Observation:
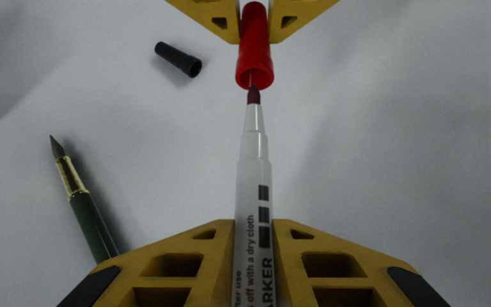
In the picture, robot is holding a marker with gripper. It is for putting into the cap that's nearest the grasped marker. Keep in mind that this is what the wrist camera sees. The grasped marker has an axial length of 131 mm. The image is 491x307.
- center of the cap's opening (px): (254, 79)
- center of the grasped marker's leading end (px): (253, 85)
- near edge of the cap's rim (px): (254, 68)
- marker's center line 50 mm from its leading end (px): (253, 232)
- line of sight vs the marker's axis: 57°
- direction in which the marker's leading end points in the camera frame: [0.01, -0.93, 0.37]
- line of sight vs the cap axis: 50°
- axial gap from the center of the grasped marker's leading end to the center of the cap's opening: 3 mm
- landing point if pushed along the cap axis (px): (253, 78)
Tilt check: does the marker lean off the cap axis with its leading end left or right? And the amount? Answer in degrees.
0°
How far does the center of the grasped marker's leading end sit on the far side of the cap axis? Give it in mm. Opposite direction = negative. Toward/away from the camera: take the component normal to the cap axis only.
-1
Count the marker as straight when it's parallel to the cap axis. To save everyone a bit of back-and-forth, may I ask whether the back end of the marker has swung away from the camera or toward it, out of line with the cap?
Away
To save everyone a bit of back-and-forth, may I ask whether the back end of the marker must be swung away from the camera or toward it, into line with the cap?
Toward
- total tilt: 6°
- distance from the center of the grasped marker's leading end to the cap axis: 1 mm
